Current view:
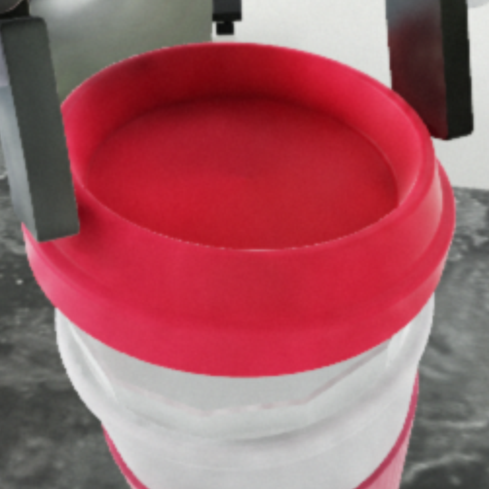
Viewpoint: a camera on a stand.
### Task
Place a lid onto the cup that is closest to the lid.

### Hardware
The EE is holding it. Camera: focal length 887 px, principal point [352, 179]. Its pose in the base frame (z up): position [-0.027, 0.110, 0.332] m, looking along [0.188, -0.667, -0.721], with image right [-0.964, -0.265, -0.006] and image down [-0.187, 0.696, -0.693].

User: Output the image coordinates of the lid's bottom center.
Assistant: [242, 218]
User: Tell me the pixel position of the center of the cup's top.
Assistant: [243, 258]
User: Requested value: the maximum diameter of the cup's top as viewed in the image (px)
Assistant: 352 px
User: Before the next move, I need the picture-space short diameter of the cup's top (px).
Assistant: 271 px
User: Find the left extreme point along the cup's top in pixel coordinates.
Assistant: [64, 286]
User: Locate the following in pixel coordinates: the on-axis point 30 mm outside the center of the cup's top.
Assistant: [229, 167]
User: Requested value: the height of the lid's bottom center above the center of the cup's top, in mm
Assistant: 14.5 mm
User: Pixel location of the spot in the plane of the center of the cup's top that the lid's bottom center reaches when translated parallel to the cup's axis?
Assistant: [248, 260]
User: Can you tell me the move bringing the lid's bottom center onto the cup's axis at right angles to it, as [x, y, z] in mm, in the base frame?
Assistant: [1.4, -0.1, 0.0]
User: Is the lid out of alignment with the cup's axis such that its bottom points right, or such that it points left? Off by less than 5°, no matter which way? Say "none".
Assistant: Left
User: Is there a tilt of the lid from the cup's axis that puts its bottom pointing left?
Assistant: Yes
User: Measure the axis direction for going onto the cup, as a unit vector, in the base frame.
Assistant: [0.00, 0.00, -1.00]
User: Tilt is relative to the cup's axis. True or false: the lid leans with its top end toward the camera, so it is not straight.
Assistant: False
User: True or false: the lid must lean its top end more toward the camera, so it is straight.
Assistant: True
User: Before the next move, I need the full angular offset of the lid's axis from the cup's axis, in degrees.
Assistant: 12.1°
